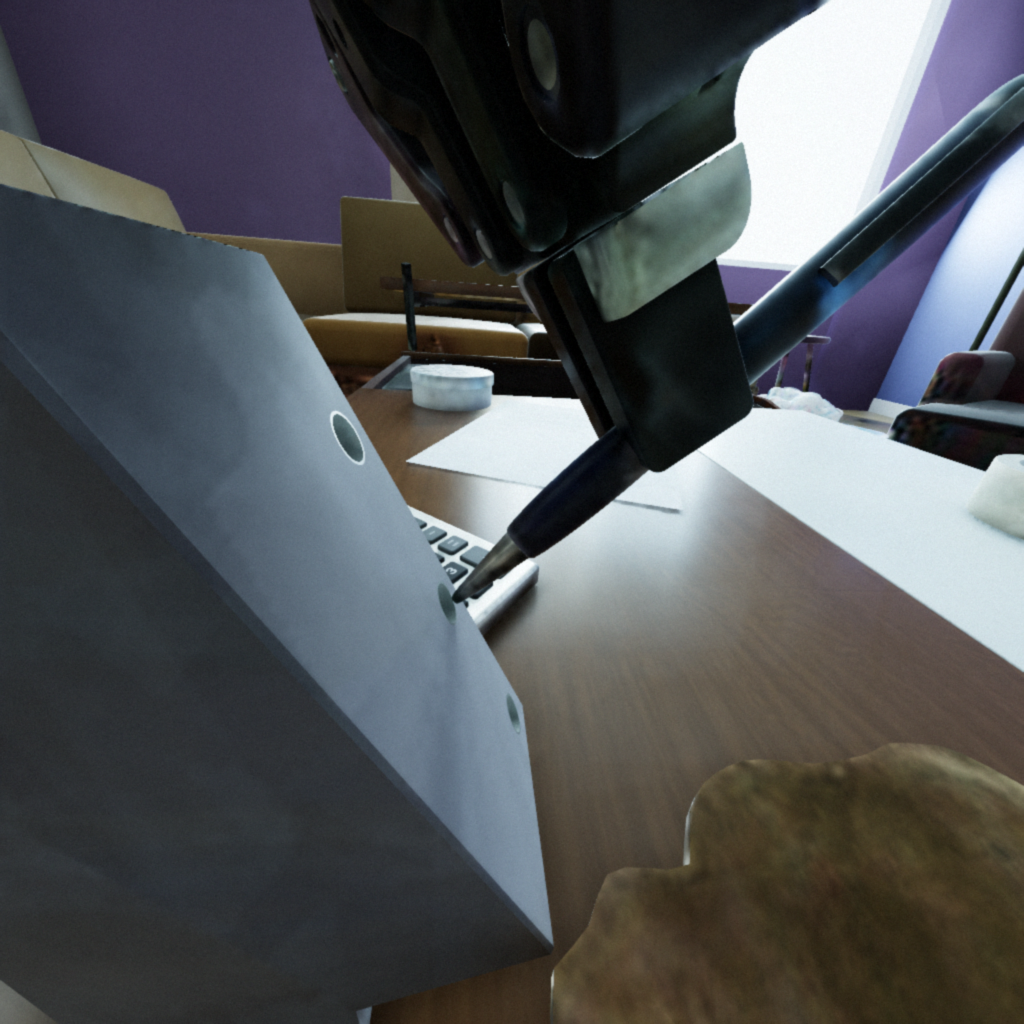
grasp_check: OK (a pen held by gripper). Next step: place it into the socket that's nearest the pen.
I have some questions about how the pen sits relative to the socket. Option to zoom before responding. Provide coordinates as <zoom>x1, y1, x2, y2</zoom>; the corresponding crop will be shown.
<zoom>380, 470, 630, 720</zoom>
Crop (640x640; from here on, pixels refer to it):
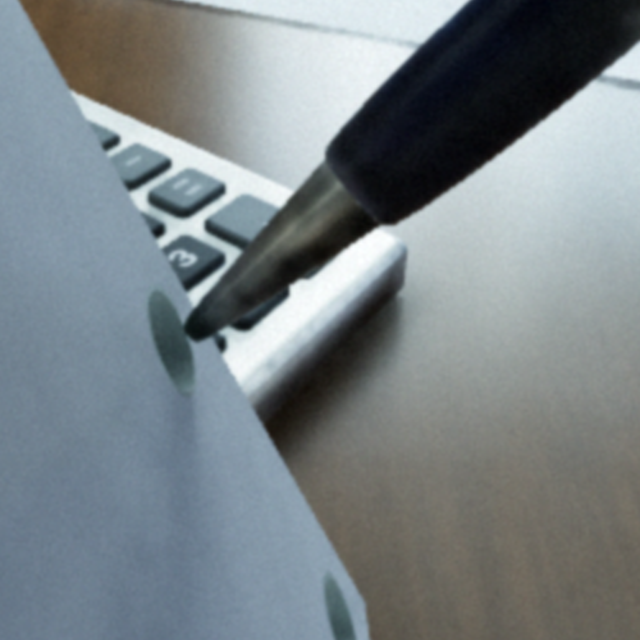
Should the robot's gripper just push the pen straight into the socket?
Not yet. Tilt the pen's back end 20° down in the image and 2° farther from the camera, pivoting on its leading end. Shift the pen 2.8 mm closer to the camera. Then push it straight in.
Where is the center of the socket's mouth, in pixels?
(172, 340)
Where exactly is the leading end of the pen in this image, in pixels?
(187, 335)
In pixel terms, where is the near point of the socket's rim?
(156, 346)
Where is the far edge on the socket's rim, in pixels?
(186, 334)
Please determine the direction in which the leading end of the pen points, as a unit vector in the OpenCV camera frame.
[-0.75, 0.66, 0.07]
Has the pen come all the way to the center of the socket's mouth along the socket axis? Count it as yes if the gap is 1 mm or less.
yes
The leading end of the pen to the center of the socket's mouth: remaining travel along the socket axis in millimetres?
0.4 mm
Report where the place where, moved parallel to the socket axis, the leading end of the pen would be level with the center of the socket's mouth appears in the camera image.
(183, 337)
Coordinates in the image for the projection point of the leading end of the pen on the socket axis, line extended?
(176, 338)
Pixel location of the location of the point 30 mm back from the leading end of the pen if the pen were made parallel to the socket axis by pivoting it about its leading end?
(560, 195)
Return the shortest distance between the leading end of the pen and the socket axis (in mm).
2.8 mm
